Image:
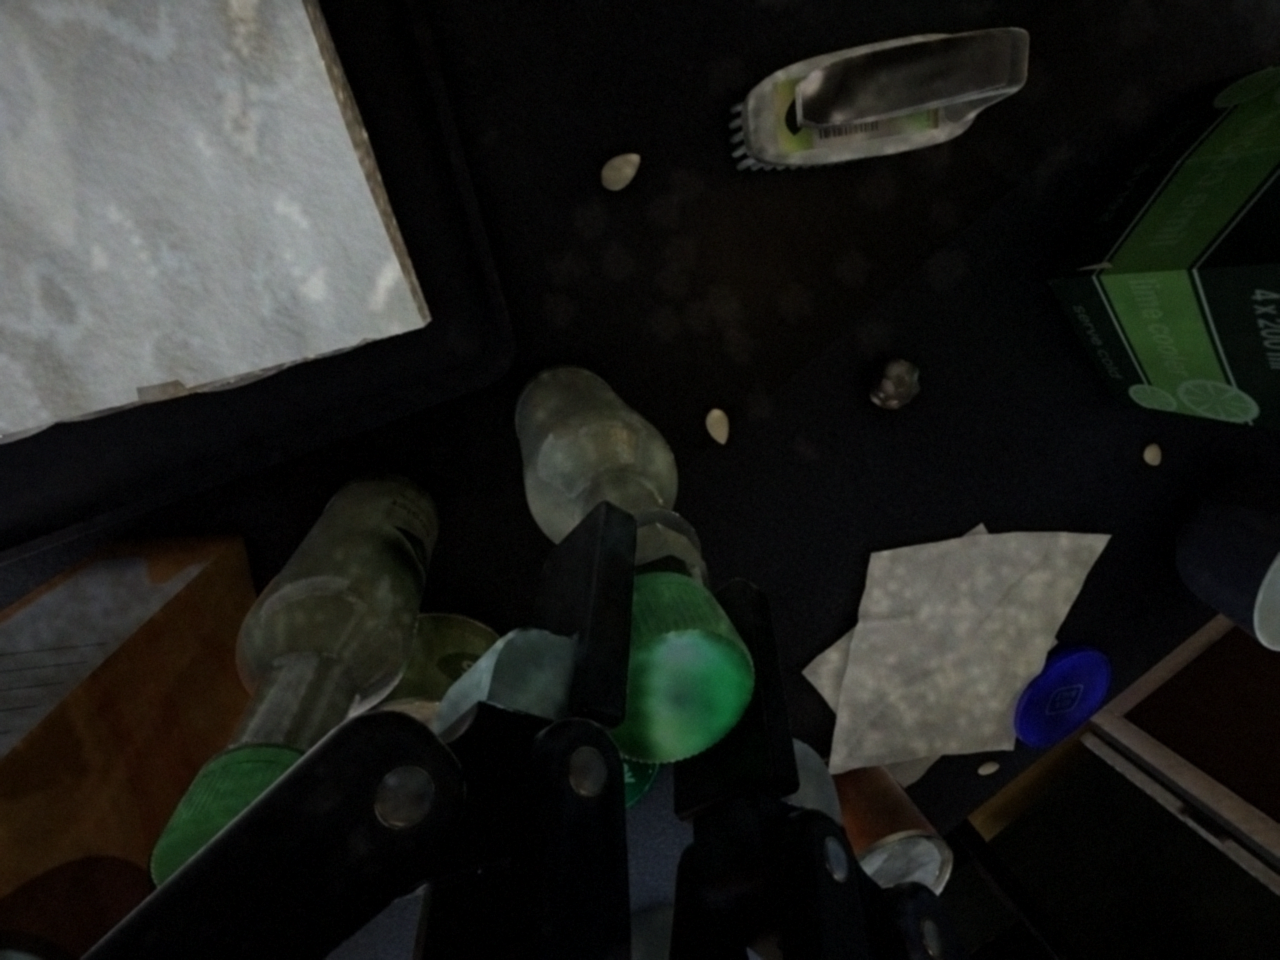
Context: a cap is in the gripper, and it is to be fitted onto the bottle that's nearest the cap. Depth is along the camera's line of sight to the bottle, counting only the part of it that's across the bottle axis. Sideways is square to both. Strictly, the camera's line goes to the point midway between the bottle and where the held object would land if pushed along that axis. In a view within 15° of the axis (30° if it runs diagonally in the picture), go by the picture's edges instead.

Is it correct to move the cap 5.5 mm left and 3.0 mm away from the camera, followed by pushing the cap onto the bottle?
Not yet. That move goes the wrong way. Move the cap 5.5 mm right and 3.0 mm away from the camera. Then guide it straight on.

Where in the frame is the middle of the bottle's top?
(663, 595)

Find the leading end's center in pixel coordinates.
(650, 637)

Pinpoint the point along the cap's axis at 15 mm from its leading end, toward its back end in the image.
(676, 697)

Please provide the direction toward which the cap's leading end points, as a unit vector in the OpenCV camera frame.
[-0.24, -0.35, 0.91]

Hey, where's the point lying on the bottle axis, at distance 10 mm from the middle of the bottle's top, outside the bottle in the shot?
(678, 623)

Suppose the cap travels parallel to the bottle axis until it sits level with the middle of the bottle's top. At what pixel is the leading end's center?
(632, 596)
